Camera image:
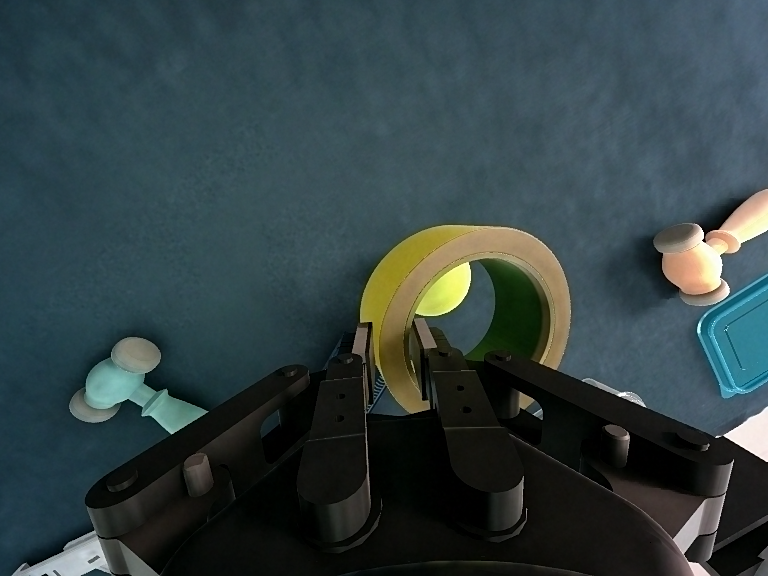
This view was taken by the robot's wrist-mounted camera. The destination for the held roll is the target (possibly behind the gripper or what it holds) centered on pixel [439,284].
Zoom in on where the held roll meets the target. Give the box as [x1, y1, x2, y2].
[300, 210, 540, 450]
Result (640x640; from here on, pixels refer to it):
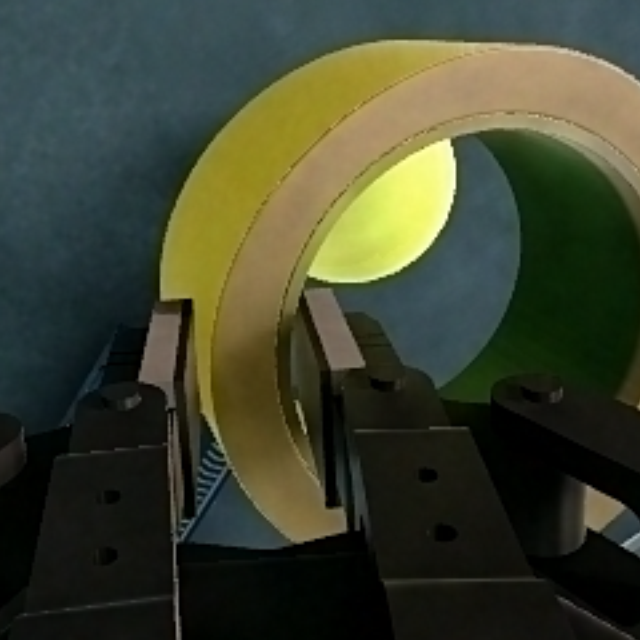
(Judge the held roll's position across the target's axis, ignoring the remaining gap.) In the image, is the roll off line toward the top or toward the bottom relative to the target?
Toward the bottom
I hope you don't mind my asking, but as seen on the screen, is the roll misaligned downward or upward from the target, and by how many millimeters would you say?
Downward, 8.9 mm
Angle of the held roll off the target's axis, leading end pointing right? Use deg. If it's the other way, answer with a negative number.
-10
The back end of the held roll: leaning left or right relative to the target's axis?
Right
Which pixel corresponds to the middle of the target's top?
x=371, y=198
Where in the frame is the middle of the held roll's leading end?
x=377, y=262
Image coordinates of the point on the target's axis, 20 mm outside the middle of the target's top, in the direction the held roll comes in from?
x=390, y=214
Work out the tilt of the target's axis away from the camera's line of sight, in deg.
18
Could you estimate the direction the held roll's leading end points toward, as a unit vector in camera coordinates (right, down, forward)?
[-0.24, -0.20, 0.95]
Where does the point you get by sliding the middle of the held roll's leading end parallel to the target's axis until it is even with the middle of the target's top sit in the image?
x=349, y=230
